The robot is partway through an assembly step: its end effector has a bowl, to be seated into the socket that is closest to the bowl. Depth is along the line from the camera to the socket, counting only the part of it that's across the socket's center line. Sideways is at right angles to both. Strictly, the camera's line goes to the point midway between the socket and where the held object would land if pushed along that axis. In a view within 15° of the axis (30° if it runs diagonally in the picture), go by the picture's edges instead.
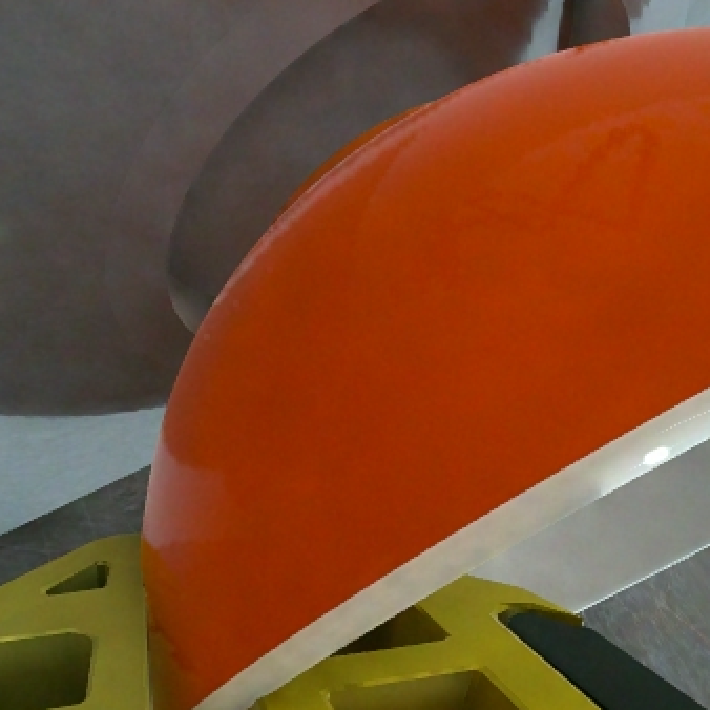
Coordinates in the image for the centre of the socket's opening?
(400, 211)
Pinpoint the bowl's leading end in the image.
(400, 244)
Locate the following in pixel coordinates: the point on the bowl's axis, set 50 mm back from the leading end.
(587, 515)
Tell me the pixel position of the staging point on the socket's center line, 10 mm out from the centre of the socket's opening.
(428, 254)
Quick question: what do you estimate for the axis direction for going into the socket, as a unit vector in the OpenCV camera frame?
[-0.41, -0.82, 0.39]
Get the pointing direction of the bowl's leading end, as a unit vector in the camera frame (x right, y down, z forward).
[-0.38, -0.78, 0.49]
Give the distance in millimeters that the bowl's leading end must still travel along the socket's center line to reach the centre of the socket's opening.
8.1 mm
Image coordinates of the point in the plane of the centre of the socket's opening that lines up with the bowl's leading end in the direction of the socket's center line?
(377, 208)
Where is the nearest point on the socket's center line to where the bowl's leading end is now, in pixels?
(423, 245)
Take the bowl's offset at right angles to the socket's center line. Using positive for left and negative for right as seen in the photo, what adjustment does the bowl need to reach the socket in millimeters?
-2.9 mm
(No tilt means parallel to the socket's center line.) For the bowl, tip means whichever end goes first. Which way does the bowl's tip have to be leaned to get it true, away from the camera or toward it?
Toward
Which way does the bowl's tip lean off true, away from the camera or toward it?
Away
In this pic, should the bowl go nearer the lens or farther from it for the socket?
Farther
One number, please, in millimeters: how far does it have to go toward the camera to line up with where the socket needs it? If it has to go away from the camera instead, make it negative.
-4.9 mm
